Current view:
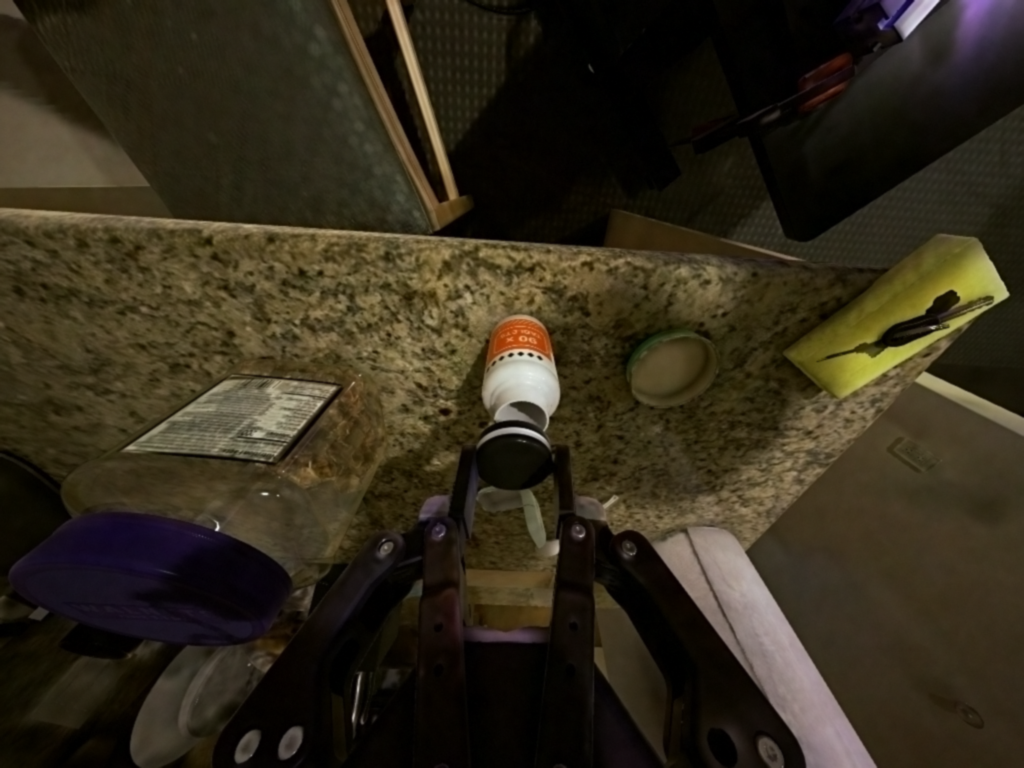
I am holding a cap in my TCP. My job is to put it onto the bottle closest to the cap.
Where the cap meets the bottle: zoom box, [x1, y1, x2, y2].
[450, 340, 590, 480]
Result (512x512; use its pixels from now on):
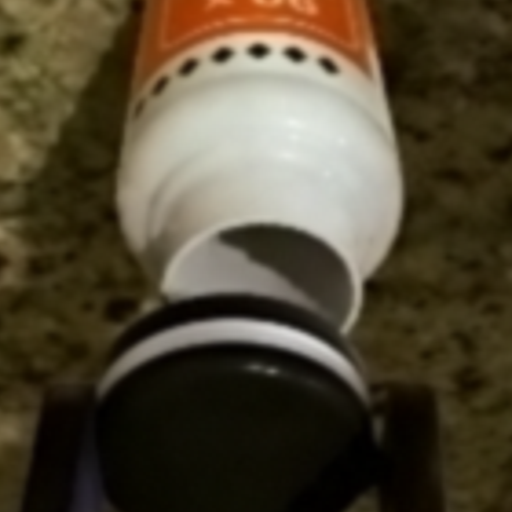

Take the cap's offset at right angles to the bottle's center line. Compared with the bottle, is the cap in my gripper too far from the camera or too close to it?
It's too far from the camera.

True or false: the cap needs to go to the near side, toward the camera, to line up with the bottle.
True

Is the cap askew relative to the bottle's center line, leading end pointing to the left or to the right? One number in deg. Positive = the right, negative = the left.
0

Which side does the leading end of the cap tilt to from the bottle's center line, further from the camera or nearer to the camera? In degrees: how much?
nearer, 1°

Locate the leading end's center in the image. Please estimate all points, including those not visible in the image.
[231, 391]

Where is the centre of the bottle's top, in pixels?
[261, 296]

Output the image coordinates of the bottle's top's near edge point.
[262, 216]

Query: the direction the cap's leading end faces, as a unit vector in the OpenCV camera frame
[0.00, -0.58, 0.82]

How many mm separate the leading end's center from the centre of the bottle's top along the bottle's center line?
15.2 mm

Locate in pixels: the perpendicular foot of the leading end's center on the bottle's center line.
[263, 366]

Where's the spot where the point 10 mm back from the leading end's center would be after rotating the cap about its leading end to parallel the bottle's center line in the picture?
[231, 444]
